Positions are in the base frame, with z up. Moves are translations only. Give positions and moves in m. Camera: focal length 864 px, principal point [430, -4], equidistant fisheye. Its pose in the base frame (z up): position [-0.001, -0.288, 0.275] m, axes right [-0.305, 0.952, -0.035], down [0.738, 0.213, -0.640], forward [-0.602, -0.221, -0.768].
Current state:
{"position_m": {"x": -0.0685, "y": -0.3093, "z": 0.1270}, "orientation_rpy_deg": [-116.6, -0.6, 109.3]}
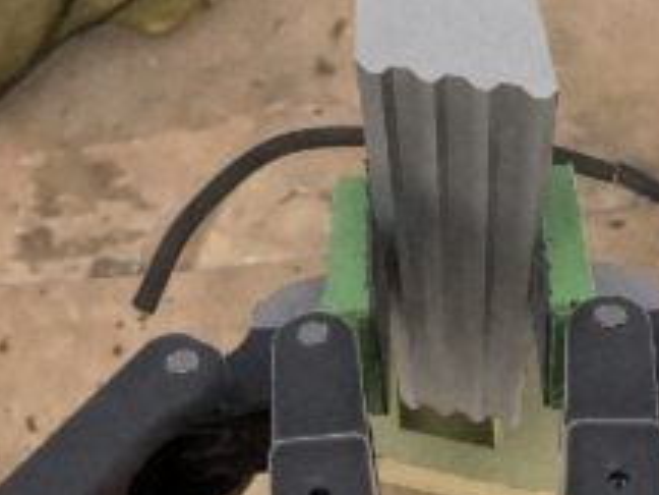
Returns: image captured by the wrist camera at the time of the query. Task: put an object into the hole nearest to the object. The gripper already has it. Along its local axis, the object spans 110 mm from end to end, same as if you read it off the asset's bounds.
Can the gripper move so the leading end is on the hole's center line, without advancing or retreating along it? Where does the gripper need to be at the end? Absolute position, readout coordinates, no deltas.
{"x": -0.0670, "y": -0.3127, "z": 0.1270}
